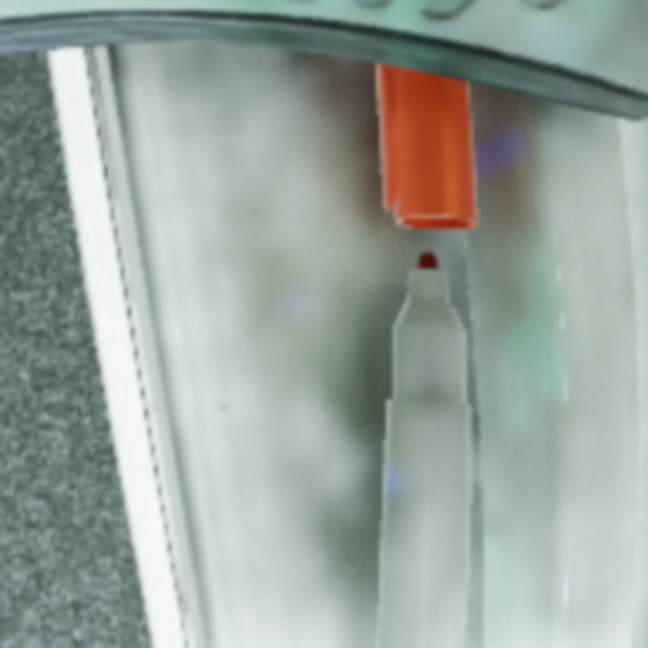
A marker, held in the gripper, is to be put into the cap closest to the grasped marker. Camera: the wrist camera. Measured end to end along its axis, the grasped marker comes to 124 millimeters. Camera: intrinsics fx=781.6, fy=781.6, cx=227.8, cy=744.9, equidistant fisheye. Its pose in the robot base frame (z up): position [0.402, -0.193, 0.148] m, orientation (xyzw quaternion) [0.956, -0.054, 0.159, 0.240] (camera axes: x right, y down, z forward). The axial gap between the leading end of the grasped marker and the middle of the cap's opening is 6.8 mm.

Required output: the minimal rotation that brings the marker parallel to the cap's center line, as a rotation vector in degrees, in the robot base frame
[6, 0, 5]

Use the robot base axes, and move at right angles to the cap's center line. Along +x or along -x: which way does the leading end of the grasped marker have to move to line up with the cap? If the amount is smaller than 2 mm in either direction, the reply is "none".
+x

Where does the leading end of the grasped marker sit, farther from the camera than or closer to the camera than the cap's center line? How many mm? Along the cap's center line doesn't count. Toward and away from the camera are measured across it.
Unclear from this view: probably between 7.0 mm closer and 10.0 mm farther. I'd look again from closer, or from another side.

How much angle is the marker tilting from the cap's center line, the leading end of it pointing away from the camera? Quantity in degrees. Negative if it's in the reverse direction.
8

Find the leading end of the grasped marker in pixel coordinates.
[427, 253]

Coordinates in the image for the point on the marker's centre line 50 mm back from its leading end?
[426, 505]

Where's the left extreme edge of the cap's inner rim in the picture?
[400, 222]

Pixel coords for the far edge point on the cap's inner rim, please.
[436, 228]

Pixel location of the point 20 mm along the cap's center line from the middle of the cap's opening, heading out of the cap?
[438, 320]

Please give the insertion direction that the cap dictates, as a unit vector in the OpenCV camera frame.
[-0.04, -0.88, -0.47]

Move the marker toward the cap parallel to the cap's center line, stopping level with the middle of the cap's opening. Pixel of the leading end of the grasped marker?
[426, 220]
